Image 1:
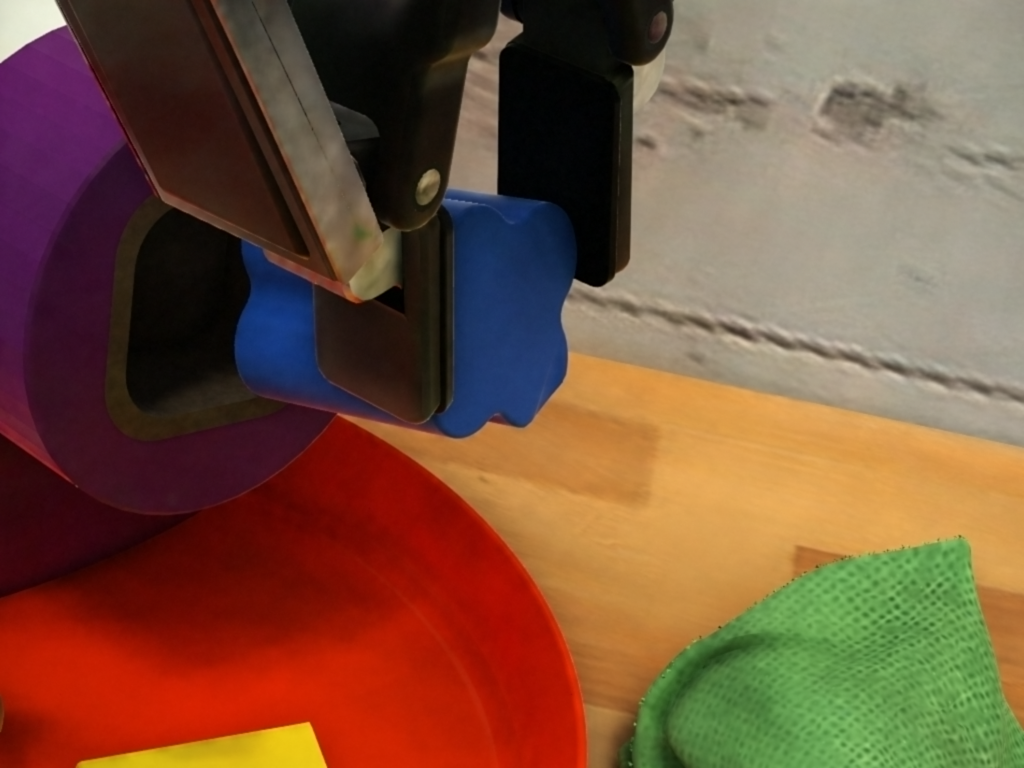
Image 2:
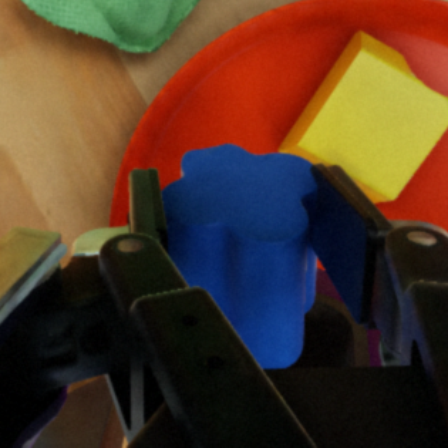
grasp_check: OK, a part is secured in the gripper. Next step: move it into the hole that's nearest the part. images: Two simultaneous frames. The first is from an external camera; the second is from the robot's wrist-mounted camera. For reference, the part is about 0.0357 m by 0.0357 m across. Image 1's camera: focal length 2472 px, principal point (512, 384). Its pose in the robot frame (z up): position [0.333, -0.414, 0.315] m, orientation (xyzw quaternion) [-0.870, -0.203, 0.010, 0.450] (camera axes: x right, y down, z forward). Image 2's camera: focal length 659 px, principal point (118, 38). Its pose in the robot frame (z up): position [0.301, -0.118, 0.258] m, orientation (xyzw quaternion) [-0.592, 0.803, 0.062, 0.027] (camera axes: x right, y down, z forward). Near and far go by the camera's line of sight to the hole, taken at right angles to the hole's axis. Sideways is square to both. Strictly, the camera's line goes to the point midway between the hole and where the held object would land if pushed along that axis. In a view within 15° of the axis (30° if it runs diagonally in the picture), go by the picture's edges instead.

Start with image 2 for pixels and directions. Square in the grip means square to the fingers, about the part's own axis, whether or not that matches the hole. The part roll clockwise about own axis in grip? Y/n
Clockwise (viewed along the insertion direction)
Yes
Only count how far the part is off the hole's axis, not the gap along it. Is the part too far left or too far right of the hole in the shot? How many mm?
Left, 12 mm
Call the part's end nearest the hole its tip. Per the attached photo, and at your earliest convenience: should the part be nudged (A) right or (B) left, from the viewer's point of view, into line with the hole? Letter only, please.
A
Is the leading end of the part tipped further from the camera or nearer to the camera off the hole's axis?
Further
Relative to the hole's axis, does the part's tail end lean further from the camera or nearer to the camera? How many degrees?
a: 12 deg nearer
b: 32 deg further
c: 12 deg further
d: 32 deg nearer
a
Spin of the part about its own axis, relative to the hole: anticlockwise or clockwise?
Clockwise
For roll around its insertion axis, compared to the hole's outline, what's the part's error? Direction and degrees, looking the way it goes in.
Clockwise 8°
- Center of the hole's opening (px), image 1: (225, 302)
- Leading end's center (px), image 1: (310, 284)
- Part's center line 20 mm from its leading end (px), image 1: (406, 301)
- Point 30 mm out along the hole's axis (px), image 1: (343, 371)
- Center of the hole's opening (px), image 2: (284, 331)
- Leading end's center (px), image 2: (240, 307)
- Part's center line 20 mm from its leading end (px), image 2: (240, 249)
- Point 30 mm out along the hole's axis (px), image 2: (307, 235)
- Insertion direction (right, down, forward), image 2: [-0.13, 0.95, 0.28]
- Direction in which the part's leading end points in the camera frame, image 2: [0.08, 0.91, 0.41]
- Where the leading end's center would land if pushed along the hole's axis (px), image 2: (236, 324)
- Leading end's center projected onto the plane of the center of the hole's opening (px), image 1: (288, 272)
